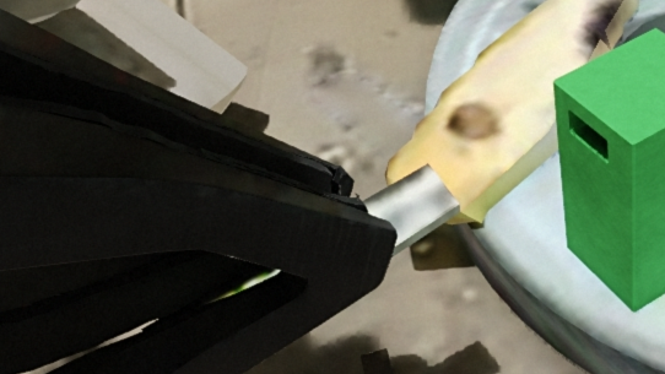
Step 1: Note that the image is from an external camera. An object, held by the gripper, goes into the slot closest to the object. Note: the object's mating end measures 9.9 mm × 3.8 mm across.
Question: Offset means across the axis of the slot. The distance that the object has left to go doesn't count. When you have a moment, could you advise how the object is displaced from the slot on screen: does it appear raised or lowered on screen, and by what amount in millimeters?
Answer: Raised, 4.0 mm
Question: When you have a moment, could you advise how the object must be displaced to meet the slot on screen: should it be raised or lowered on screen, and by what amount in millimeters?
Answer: Lowered, 4.0 mm
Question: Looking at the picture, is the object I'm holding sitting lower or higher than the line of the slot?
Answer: higher
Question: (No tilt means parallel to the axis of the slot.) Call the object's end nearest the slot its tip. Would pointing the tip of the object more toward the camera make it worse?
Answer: Yes
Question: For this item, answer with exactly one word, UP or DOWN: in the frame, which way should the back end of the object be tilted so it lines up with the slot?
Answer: UP
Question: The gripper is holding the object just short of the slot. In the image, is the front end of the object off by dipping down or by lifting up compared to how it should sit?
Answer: up
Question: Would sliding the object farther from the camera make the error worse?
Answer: No
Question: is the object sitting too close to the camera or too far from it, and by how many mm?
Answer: too close to the camera, 5.0 mm
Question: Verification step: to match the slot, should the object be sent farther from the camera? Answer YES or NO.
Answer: YES
